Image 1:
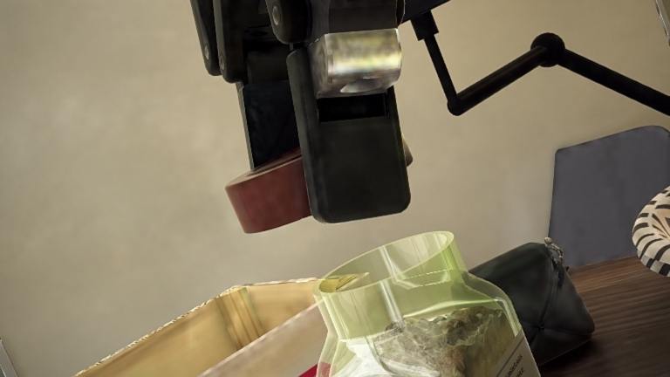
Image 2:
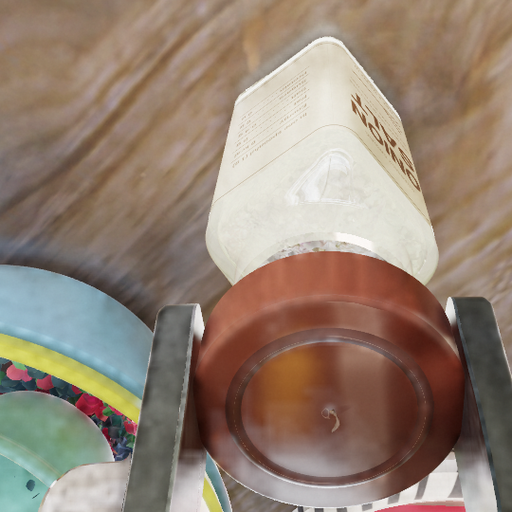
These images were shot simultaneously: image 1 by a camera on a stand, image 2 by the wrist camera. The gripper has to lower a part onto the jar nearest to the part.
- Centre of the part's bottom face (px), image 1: (328,195)
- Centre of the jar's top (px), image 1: (382,262)
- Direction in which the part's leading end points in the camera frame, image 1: [0.39, 0.91, 0.12]
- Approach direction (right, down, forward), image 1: [0.38, 0.92, 0.11]
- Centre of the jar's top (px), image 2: (324,310)
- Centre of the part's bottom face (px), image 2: (327,359)
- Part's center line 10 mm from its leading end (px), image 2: (328,401)
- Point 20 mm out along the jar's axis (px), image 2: (327,381)
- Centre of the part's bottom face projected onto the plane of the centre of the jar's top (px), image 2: (324,285)
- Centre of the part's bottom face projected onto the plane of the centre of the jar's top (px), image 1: (360,272)
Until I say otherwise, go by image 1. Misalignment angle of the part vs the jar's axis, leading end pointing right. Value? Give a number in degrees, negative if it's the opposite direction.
1
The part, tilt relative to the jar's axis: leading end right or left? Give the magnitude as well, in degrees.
Right, 1°
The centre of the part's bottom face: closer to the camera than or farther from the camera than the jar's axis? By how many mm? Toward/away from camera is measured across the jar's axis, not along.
Closer, 2.0 mm
